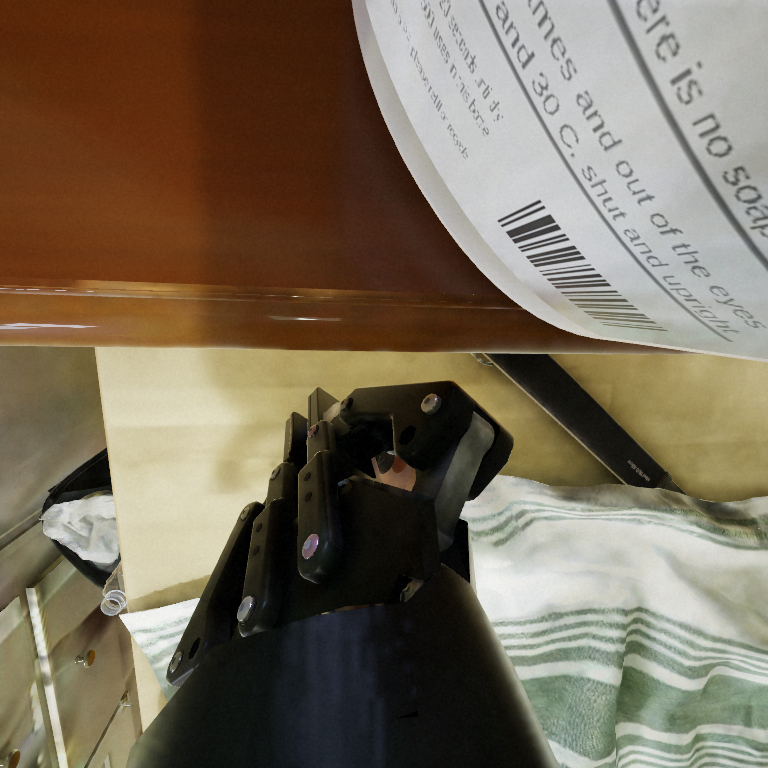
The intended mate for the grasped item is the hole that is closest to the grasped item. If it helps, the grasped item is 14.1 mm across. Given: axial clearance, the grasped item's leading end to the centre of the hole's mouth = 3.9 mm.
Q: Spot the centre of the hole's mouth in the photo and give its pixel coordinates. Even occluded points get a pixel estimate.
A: (400, 459)
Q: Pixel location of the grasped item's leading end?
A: (388, 463)
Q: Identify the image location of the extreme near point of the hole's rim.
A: (407, 461)
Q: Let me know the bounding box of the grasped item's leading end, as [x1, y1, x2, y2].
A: [379, 452, 397, 475]
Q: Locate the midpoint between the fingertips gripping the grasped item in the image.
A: (318, 415)
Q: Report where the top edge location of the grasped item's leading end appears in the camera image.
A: (394, 452)
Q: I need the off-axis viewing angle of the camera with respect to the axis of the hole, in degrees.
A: 57 deg
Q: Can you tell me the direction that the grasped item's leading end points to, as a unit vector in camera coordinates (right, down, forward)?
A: [0.73, 0.55, 0.41]
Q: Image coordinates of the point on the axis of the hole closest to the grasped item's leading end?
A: (394, 457)
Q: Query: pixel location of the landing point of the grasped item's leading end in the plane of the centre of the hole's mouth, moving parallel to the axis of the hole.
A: (394, 465)
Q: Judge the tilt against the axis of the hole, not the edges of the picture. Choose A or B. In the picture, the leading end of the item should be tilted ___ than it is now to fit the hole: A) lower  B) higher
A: B
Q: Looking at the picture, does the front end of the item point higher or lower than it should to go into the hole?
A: lower
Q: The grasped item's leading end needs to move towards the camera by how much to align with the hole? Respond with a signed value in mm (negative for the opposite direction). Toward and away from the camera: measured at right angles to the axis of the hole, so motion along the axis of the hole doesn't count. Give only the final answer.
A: 4
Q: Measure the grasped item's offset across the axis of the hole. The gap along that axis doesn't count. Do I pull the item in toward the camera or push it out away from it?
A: Pull it in toward the camera, 4 mm.
